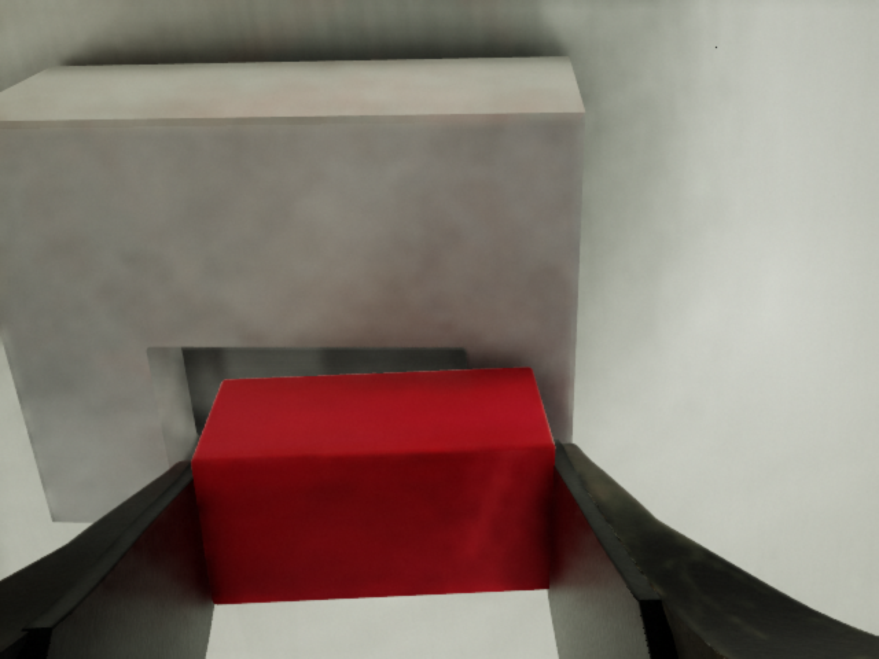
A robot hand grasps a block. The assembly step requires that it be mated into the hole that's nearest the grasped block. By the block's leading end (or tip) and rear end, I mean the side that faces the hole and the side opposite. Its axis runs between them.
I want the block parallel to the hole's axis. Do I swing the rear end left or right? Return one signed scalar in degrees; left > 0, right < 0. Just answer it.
4
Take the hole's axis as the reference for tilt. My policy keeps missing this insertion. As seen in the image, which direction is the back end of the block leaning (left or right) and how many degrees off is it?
Right, 4 degrees
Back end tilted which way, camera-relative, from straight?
Toward the camera.
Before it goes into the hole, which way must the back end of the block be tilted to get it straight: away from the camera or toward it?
The back end must be tilted 5° away from the camera.
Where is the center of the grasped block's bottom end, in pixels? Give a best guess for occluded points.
(381,438)
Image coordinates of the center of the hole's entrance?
(311,419)
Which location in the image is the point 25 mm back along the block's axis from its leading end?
(378,527)
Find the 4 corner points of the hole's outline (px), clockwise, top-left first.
(145,346), (466,347), (469,487), (172,483)
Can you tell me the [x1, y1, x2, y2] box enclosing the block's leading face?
[221, 365, 532, 508]
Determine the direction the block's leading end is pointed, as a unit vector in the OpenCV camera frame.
[-0.04, -0.40, 0.92]
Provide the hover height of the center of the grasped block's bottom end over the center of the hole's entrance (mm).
4 mm
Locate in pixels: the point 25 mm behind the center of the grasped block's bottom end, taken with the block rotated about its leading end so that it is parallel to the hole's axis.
(361,537)
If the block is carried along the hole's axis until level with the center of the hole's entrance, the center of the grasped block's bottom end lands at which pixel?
(384,425)
